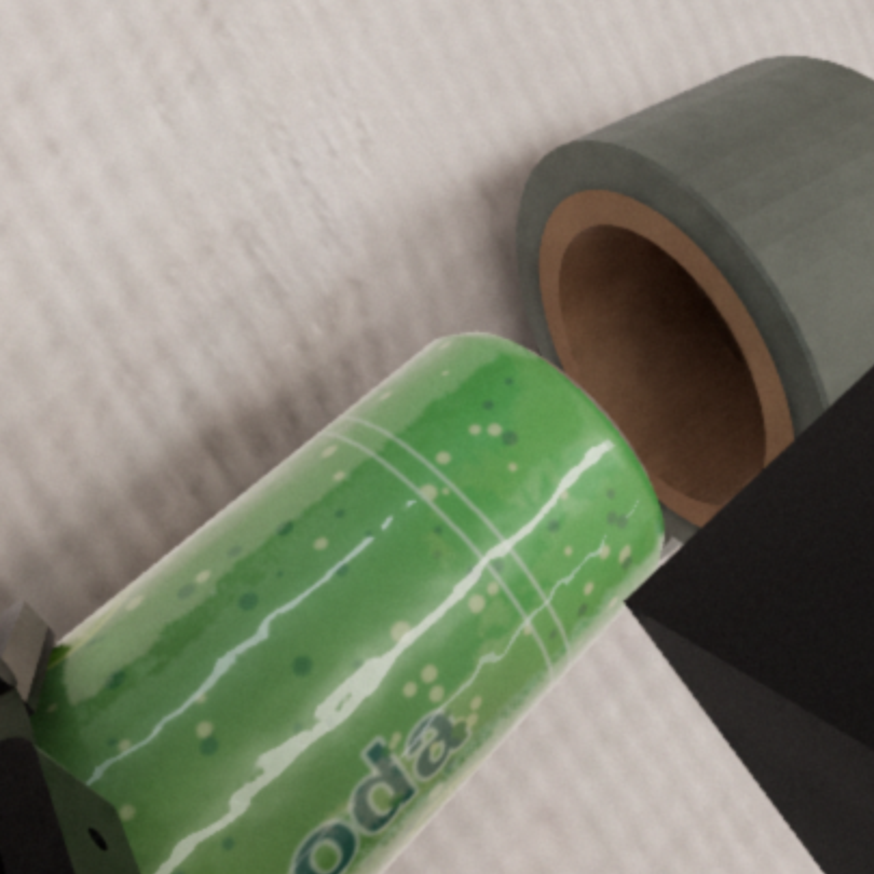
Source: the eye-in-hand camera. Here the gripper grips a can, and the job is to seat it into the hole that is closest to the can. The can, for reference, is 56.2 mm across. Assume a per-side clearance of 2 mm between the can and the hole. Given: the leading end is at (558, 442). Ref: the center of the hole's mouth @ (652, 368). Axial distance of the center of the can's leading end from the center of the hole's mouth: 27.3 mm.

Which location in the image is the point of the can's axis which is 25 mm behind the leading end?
(458, 536)

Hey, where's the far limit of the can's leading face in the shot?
(515, 467)

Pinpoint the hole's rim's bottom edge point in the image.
(733, 503)

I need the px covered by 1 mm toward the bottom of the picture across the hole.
5.2

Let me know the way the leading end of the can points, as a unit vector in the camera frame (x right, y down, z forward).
[0.67, -0.58, 0.47]

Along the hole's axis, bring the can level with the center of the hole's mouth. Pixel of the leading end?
(673, 374)

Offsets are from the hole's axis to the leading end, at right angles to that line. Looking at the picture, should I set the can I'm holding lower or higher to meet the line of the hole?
higher

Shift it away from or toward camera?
Away

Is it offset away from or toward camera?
Toward

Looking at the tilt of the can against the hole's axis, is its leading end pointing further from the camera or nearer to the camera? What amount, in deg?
1 degree further

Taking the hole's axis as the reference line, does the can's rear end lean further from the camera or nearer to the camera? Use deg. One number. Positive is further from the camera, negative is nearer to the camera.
-1

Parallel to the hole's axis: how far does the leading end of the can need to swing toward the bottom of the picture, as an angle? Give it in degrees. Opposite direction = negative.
11

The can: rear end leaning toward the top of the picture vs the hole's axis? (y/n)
no
